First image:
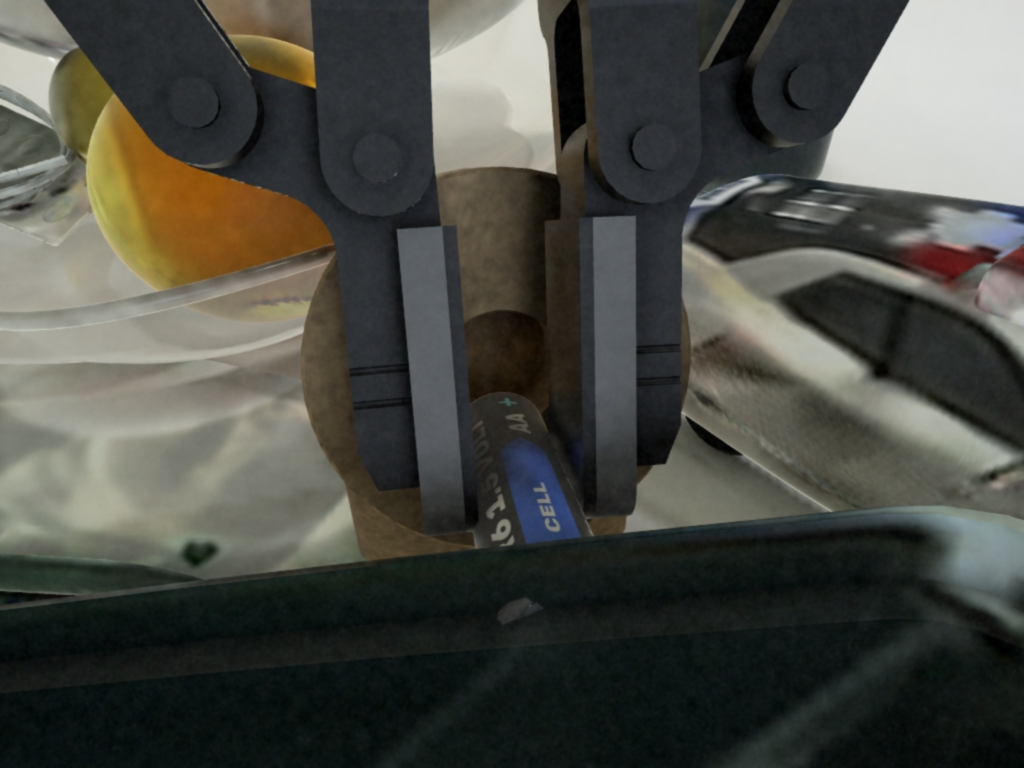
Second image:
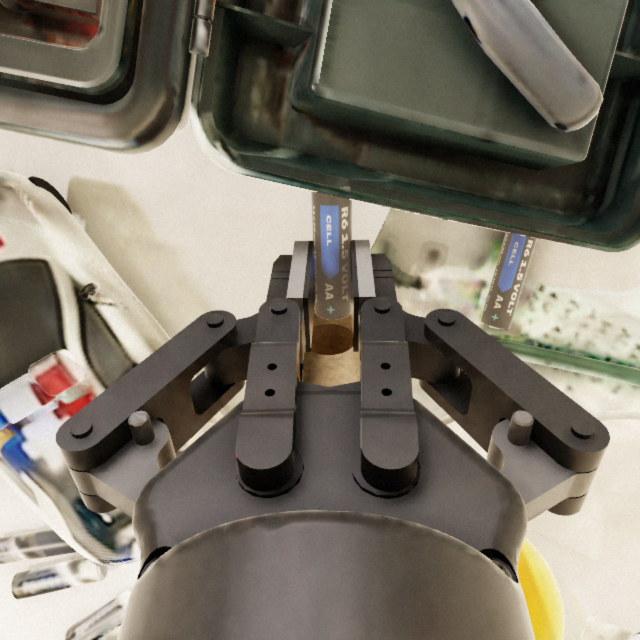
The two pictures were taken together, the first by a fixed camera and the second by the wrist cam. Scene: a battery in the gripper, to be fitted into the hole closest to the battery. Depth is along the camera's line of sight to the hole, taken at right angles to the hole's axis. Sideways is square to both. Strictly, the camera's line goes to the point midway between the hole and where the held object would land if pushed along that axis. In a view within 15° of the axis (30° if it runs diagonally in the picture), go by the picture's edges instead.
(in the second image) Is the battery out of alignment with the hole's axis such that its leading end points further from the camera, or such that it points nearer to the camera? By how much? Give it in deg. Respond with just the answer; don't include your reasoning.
Nearer, 7 degrees
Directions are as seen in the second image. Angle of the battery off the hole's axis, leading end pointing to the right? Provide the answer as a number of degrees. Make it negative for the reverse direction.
+1
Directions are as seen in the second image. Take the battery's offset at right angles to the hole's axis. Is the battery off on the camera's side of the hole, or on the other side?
the other side
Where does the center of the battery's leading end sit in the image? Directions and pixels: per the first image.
(498, 429)
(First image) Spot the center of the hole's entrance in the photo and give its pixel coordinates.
(502, 370)
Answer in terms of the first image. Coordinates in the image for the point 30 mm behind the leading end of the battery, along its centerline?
(530, 533)
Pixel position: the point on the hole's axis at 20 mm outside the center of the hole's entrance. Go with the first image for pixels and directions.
(519, 405)
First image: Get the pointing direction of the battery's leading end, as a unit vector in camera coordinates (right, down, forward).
[-0.14, -0.37, 0.92]
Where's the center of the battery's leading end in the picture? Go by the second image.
(333, 314)
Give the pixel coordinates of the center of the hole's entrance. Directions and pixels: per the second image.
(329, 338)
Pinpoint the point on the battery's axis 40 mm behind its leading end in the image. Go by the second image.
(331, 211)
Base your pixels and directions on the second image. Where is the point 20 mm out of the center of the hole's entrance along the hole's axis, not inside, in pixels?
(328, 292)
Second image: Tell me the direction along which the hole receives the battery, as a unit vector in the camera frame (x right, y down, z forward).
[0.02, 0.83, 0.56]
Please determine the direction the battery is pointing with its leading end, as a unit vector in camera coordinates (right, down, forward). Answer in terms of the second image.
[0.02, 0.89, 0.45]
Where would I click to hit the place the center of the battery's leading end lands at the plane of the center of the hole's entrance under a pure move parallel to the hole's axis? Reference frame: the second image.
(333, 326)
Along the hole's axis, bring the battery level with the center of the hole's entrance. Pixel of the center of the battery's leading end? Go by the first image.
(495, 418)
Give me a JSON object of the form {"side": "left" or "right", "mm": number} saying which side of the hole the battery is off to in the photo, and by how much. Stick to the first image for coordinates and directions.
{"side": "left", "mm": 4.1}
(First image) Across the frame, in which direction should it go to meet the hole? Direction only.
right
